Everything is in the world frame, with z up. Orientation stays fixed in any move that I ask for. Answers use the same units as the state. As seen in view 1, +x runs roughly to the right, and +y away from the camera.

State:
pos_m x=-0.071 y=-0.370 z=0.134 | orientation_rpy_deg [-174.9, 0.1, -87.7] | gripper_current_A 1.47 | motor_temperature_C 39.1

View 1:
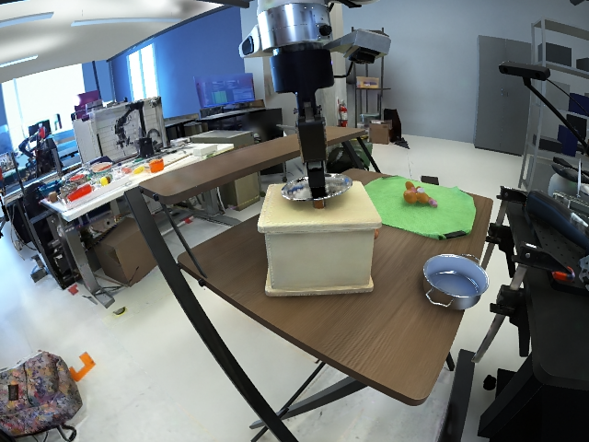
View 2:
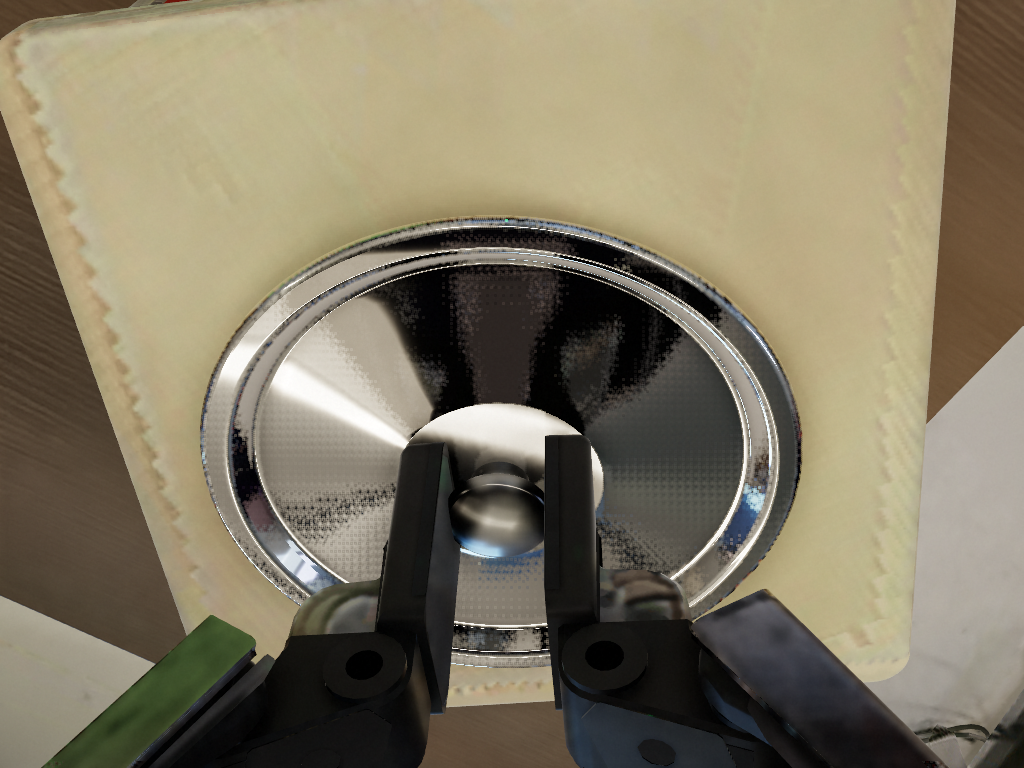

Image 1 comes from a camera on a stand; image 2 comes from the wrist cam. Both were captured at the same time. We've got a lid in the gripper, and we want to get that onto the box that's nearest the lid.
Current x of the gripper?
-0.071 m
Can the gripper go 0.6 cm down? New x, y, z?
x=-0.071 y=-0.370 z=0.128
